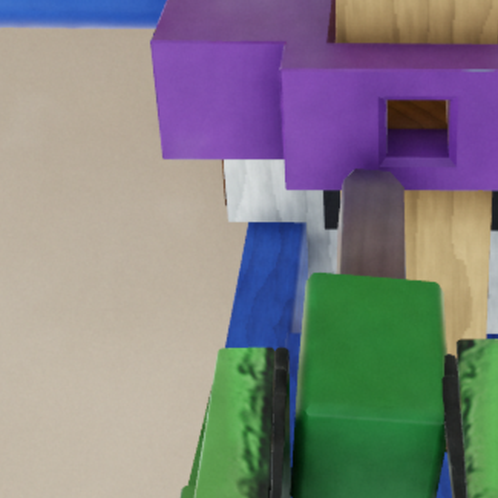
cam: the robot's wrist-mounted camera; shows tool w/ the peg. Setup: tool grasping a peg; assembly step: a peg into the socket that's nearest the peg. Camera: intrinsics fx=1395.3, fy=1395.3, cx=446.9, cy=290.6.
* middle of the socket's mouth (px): [417, 132]
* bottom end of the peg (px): [370, 184]
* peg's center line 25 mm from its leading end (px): [369, 304]
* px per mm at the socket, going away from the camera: 6.8
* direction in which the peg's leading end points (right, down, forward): [-0.04, -0.64, 0.77]
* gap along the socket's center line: 1.7 mm
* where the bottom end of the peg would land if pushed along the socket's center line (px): [371, 178]
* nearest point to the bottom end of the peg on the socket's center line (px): [417, 137]
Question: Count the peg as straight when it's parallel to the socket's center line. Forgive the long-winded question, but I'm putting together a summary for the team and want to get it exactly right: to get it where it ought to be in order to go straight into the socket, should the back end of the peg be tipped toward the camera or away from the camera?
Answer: Toward
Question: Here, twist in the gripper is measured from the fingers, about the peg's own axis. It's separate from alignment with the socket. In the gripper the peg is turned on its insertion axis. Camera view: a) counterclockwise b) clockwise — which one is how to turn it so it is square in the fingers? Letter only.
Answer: a
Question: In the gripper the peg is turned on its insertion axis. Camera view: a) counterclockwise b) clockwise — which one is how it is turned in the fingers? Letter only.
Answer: b
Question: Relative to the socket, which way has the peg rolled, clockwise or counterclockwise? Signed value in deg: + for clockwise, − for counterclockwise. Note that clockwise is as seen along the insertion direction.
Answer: 7
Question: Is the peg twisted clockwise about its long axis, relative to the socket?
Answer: yes
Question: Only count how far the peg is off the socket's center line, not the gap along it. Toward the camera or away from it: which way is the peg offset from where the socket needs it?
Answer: Away
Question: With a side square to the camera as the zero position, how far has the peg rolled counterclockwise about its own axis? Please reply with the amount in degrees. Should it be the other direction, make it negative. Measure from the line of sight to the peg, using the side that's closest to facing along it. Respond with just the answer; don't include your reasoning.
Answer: -5
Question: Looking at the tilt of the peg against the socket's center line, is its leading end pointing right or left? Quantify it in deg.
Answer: 1 degree left
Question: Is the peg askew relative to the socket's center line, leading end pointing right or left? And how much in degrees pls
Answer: 1 degree left
